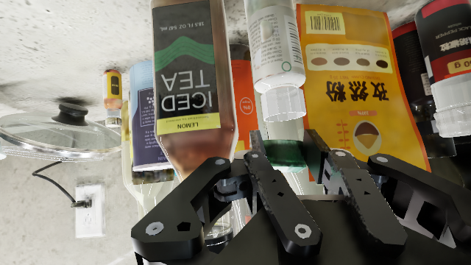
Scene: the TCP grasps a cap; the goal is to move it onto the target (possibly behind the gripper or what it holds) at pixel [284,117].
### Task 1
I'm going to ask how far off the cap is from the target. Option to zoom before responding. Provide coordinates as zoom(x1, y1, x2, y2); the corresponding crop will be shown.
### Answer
zoom(220, 80, 340, 200)
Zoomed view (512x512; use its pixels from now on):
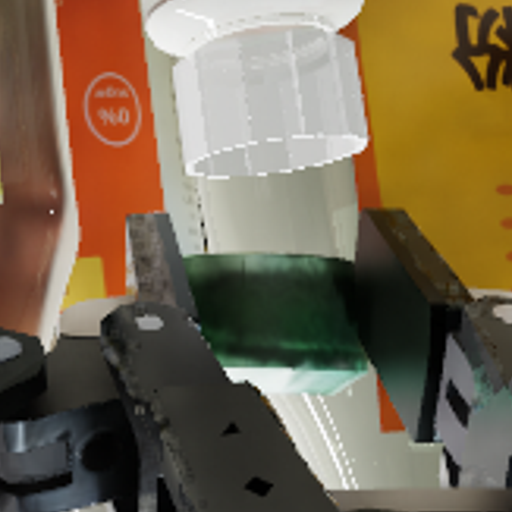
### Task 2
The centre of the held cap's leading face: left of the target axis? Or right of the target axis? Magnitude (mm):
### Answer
Left, 7 mm
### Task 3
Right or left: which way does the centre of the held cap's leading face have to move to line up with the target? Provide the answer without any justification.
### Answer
Right
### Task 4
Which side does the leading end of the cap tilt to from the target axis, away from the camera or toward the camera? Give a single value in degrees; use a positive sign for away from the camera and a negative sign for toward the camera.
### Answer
1
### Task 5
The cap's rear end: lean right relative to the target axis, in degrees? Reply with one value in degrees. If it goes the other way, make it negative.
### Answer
-7
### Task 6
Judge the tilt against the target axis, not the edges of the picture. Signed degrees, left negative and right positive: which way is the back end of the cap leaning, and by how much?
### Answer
-7°
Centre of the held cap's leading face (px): (250, 265)
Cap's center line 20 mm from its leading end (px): (251, 376)
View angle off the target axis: 79°
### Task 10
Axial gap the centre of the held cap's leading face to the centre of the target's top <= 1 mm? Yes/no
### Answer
No
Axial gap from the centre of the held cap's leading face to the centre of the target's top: 19 mm
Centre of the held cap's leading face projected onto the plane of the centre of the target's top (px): (236, 162)
